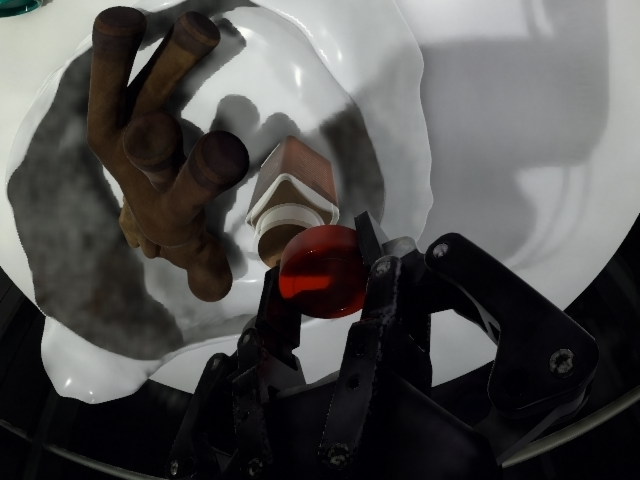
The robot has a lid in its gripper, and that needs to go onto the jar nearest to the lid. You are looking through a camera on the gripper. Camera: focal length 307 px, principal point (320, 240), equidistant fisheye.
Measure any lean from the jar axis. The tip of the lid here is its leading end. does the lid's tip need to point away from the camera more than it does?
no
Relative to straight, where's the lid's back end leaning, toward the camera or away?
It's leaning toward the camera.
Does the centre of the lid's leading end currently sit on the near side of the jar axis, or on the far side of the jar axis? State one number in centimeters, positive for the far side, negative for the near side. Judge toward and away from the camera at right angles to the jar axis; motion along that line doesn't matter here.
-0.37
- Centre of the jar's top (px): (289, 250)
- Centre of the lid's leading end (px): (328, 264)
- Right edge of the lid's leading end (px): (375, 264)
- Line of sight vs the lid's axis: 40°
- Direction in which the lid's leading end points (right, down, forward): [-0.02, -0.57, 0.82]
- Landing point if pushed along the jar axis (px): (326, 245)
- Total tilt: 3°
